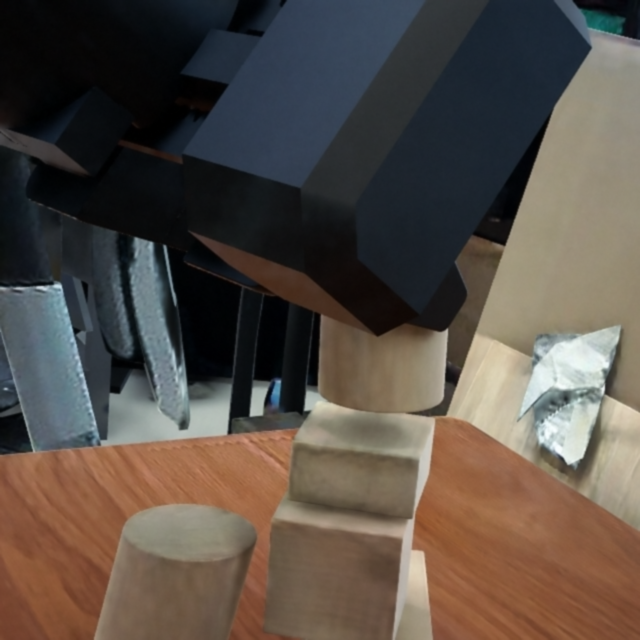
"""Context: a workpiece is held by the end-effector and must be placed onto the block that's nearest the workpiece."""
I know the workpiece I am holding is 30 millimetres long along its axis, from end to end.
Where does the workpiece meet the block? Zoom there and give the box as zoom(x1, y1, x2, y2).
zoom(220, 270, 520, 570)
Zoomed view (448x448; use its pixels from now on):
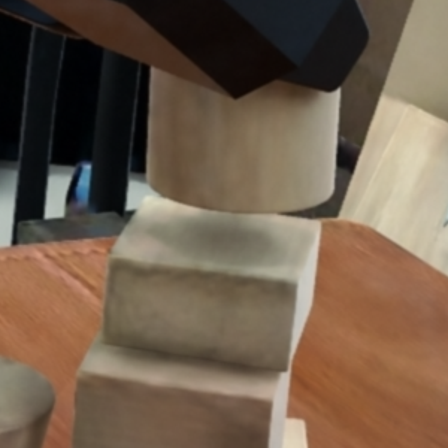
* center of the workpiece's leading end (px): (239, 185)
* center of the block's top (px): (218, 235)
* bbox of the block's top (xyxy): [106, 193, 322, 281]
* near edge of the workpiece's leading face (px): (236, 214)
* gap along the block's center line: 8 mm
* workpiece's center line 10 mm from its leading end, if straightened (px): (245, 123)
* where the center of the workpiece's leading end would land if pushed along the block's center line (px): (234, 235)
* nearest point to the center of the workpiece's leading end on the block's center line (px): (223, 185)

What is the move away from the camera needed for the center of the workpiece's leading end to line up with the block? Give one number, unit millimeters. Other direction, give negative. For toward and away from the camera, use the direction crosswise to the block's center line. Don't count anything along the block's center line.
-1

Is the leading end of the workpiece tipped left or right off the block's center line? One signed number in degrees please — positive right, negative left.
2

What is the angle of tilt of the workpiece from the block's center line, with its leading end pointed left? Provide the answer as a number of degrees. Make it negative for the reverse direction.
-2

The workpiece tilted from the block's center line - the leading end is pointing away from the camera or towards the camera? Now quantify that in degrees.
towards, 1°

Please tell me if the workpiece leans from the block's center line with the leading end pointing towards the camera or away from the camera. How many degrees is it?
towards, 1°
